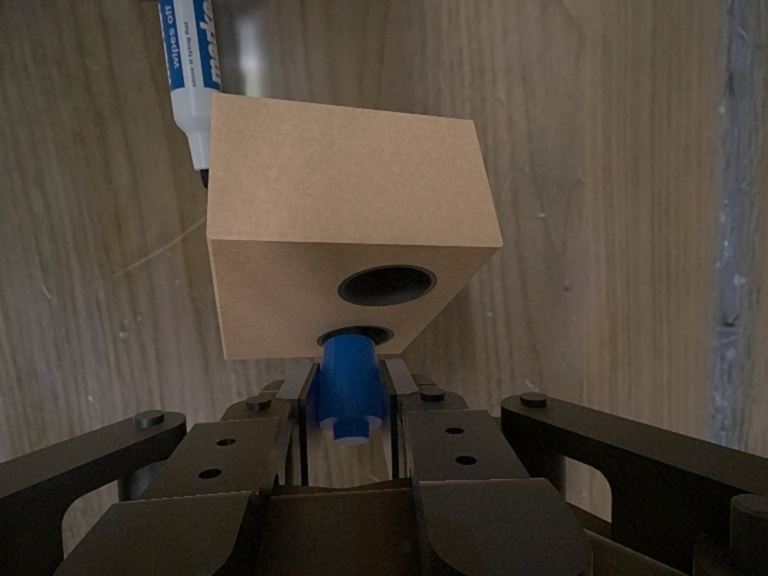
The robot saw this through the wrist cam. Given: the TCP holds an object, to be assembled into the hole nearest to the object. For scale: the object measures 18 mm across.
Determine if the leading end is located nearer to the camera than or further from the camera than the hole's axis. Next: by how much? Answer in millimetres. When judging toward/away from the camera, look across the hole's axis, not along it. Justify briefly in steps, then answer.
Leading end at (349, 344), hole at (355, 338)
Gap along the axis ≈ 2.7 mm
Pushed straight in, it lands at (348, 336)
Its miss has a component of 3.1 px nearer to the camera
Scale that way ≈ 1.02 px/mm
Offset = 3.1 / 1.02 = 3.0 mm
=> 3.0 mm nearer
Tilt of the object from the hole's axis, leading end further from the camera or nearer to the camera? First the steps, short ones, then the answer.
Leading end at (349, 344)
20 mm back along its center line: (350, 410)
If it were straight, that would be at (355, 412)
The difference has a component of 1.5 px nearer to the camera
At about 0.61 px/mm, that's 1.5 / 0.61 = 2.5 mm
Its rear end leans asin(2.5 / 20) = 7° that way, so its leading end points further from the camera
=> further
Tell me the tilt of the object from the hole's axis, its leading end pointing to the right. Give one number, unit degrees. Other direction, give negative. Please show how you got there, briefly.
Leading end at (349, 344)
20 mm back along its center line: (350, 410)
If it were straight, that would be at (355, 412)
The difference has a component of 4.0 px to the left
At about 3.58 px/mm, that's 4.0 / 3.58 = 1.1 mm
Its rear end leans asin(1.1 / 20) = 3° that way, so its leading end points to the right
=> 3
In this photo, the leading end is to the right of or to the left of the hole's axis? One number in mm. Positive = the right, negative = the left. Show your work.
Leading end at (349, 344), hole at (355, 338)
Gap along the axis ≈ 2.7 mm
Pushed straight in, it lands at (348, 336)
Its miss has a component of 7.1 px to the left
Scale that way ≈ 3.29 px/mm
Offset = 7.1 / 3.29 = 2.2 mm
=> -2.2
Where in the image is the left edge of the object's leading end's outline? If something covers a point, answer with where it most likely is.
(323, 346)
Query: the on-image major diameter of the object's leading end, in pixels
52
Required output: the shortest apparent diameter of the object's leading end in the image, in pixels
21
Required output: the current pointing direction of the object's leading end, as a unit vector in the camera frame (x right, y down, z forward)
[-0.06, -0.85, 0.52]
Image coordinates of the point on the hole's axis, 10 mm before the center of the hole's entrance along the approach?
(358, 370)
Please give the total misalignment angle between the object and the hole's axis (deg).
8
